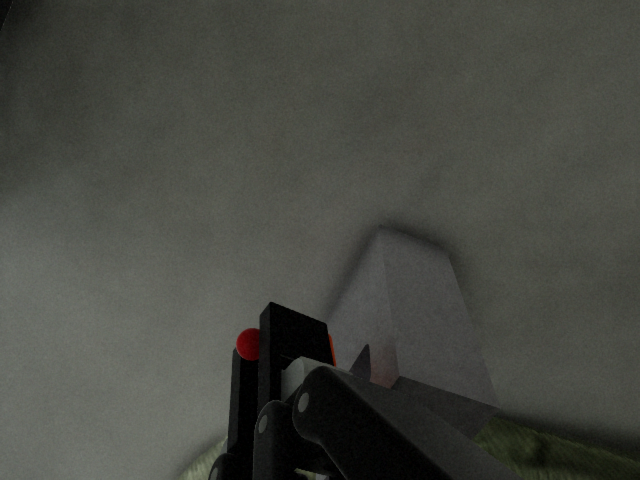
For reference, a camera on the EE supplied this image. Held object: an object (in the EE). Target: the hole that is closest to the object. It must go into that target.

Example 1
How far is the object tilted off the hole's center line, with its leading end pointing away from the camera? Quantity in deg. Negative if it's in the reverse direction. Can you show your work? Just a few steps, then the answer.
If it were straight, the object would be seen about 75° from end-on
It's seen about 61° from end-on
Its tail end leans 75 - 61 = 14° nearer to the camera, so its leading end points further from the camera
=> 14
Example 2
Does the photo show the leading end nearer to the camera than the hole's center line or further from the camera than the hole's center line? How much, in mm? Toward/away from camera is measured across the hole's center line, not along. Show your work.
Leading end at [321, 367], hole at [357, 378]
Gap along the axis ≈ 11.7 mm
Pushed straight in, it lands at [354, 377]
Its miss has a component of 3.1 px further from the camera
Scale that way ≈ 1.0 px/mm
Offset = 3.1 / 1.0 = 3.1 mm
=> further, 3.1 mm
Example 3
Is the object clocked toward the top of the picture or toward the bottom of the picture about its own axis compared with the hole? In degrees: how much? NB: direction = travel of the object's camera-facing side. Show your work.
Across its leading end, its midline runs from [307, 383] to [337, 350]
Matched to the hole, that would run from [307, 383] to [337, 350]
So it's rolled about 0°
=> 0°
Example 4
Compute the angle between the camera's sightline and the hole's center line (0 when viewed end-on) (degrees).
71°
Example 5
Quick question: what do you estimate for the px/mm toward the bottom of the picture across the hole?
3.1
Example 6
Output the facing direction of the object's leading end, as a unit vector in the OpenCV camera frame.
[0.84, 0.38, 0.39]
